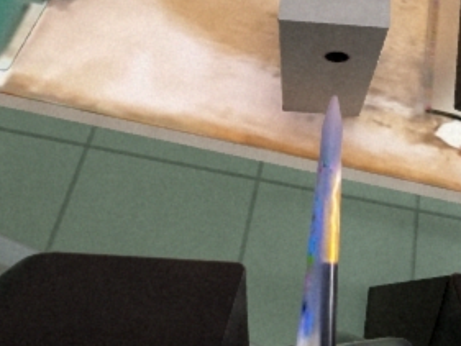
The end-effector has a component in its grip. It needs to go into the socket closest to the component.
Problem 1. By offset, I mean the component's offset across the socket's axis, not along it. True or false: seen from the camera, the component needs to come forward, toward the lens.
False
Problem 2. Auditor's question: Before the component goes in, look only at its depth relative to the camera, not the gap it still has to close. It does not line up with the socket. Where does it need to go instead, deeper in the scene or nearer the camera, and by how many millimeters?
Deeper in the scene, 4.6 mm
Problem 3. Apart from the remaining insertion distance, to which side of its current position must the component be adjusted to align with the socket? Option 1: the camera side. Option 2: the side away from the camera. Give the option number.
2
